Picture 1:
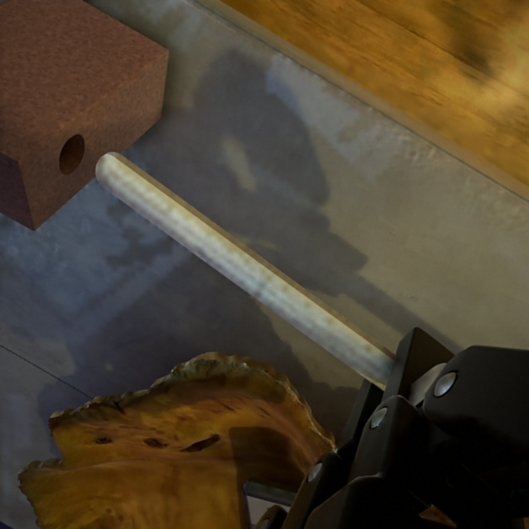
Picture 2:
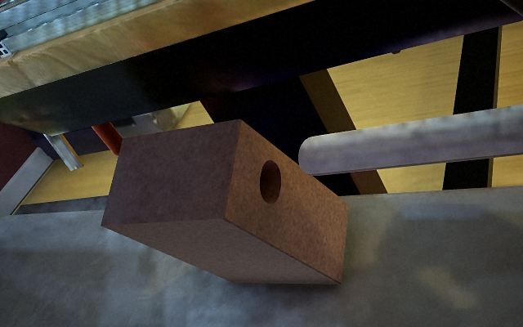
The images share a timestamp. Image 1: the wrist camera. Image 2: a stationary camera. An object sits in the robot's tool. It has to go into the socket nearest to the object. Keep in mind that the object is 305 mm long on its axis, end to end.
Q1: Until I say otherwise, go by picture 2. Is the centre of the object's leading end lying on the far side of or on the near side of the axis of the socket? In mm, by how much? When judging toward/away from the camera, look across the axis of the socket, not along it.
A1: 0.8 mm to the far side
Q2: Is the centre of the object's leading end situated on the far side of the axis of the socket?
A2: yes
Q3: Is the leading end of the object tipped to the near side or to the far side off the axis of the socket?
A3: far side
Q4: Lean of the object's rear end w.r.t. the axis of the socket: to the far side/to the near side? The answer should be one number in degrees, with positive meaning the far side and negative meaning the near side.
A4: -6
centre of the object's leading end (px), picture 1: [101, 163]
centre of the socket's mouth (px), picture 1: [72, 155]
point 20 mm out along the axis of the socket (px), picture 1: [132, 189]
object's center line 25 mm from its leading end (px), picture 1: [175, 215]
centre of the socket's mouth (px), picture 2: [270, 182]
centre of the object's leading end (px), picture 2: [302, 157]
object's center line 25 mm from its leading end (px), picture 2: [381, 147]
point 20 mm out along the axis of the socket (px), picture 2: [332, 176]
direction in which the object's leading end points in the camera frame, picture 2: [-0.77, 0.10, 0.63]
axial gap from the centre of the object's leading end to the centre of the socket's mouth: 11.1 mm
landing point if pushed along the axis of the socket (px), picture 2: [270, 161]
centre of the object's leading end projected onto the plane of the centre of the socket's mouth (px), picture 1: [66, 143]
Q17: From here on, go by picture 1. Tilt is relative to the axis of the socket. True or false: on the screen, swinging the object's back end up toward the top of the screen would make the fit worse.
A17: False
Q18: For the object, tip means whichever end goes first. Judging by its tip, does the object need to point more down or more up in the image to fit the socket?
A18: down
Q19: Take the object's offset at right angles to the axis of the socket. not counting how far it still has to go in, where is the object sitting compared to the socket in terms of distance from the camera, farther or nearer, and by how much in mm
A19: nearer, 5.8 mm
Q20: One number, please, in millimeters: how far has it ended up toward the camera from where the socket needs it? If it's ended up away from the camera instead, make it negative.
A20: +5.8 mm
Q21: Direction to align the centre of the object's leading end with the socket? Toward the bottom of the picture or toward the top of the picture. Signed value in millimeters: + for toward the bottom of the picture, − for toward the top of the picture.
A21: 2.0
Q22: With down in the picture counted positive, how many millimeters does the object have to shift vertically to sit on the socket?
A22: 2.0 mm
